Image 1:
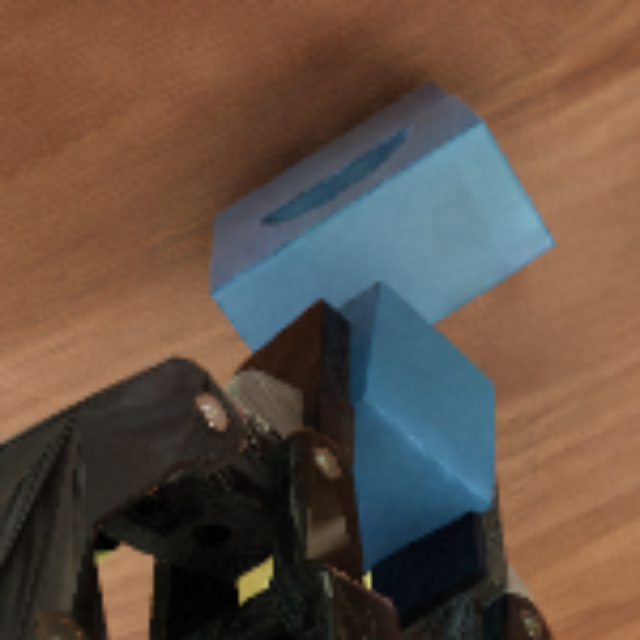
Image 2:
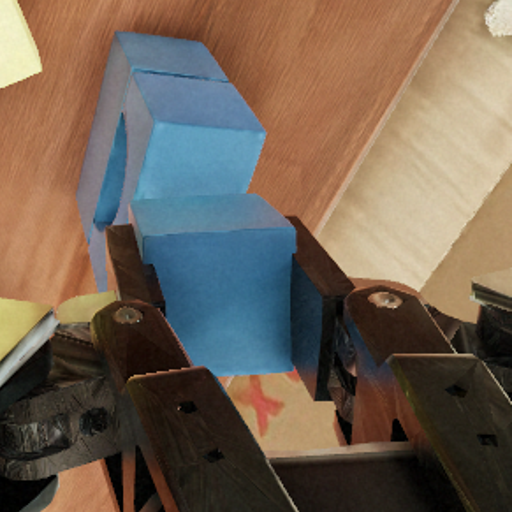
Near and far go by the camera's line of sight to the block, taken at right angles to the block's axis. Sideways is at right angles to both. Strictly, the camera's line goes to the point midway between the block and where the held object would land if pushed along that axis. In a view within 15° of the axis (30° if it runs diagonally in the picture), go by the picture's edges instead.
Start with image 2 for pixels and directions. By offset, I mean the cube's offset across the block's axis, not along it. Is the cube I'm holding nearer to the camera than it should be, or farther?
It's nearer than it should be.
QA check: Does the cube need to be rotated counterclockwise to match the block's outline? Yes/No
No
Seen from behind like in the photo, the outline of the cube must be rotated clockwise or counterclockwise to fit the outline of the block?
clockwise
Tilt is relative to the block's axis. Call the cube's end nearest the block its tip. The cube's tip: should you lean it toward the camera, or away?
toward
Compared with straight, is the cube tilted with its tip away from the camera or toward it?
It's tilted with its tip away from the camera.
